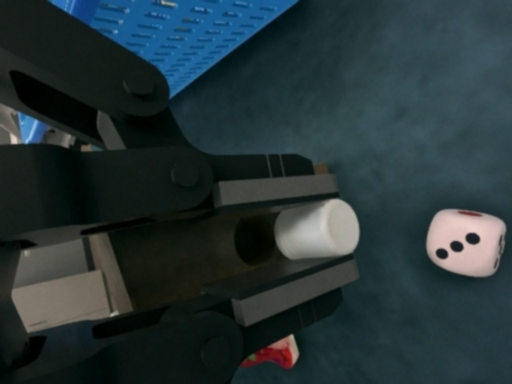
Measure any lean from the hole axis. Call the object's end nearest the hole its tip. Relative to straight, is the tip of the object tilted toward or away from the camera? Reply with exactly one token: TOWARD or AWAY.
AWAY

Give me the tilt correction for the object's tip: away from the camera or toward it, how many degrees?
Toward the camera, 5°

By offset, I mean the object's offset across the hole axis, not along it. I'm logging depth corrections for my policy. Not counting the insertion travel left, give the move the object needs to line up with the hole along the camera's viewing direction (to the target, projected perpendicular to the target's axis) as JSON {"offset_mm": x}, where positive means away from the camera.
{"offset_mm": -3.5}
